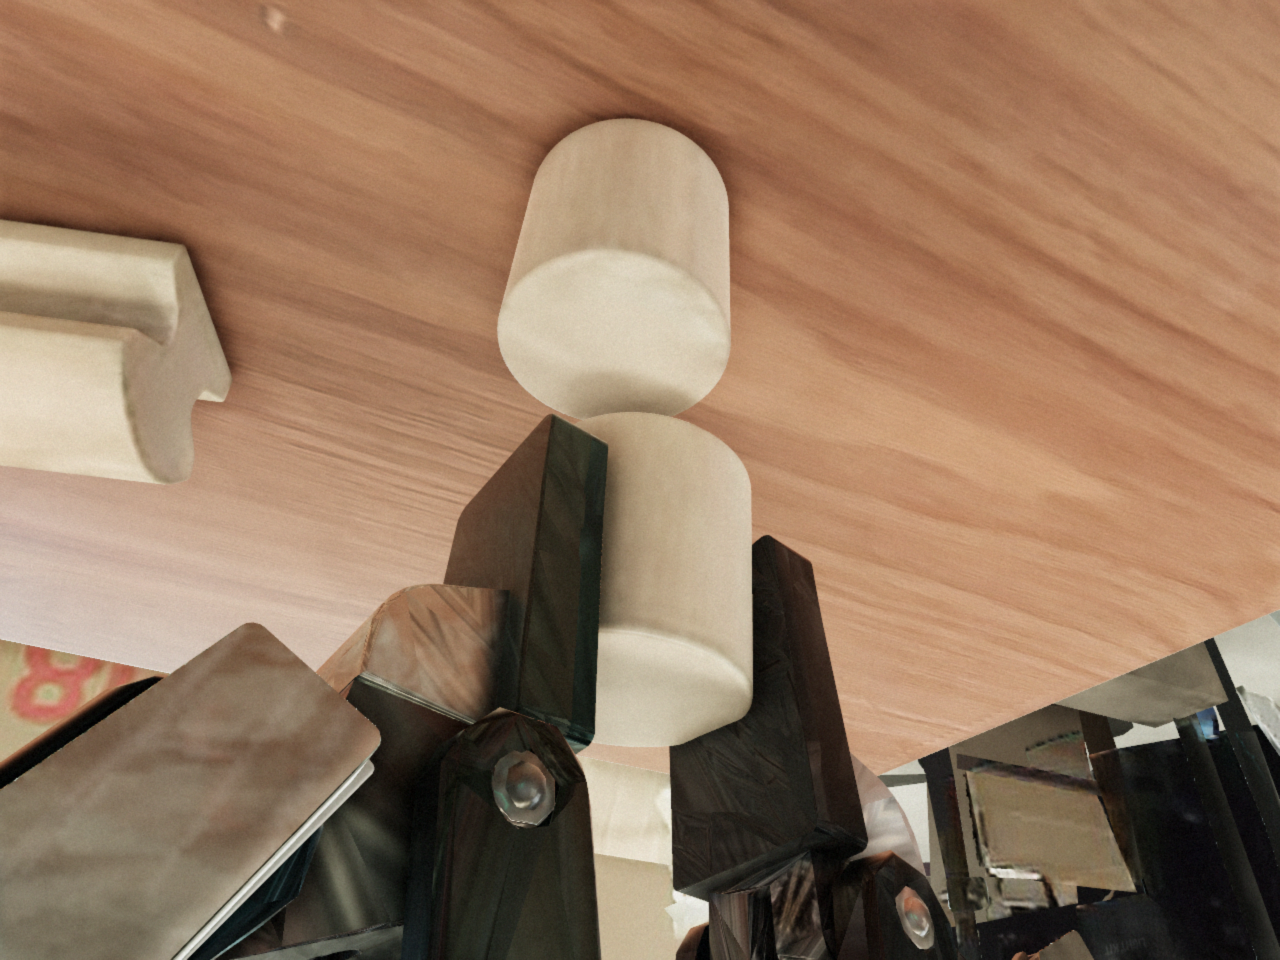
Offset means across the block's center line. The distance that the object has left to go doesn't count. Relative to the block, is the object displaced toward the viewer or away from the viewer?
Away from the viewer
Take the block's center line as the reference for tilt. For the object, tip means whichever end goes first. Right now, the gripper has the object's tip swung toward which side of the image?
Right
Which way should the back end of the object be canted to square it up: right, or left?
It should be canted right.
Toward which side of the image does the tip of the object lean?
Right
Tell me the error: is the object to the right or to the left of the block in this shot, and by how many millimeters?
To the right, 5.0 millimeters
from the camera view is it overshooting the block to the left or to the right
to the right
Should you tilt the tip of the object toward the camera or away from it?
toward
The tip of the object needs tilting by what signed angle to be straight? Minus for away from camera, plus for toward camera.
+3.0°
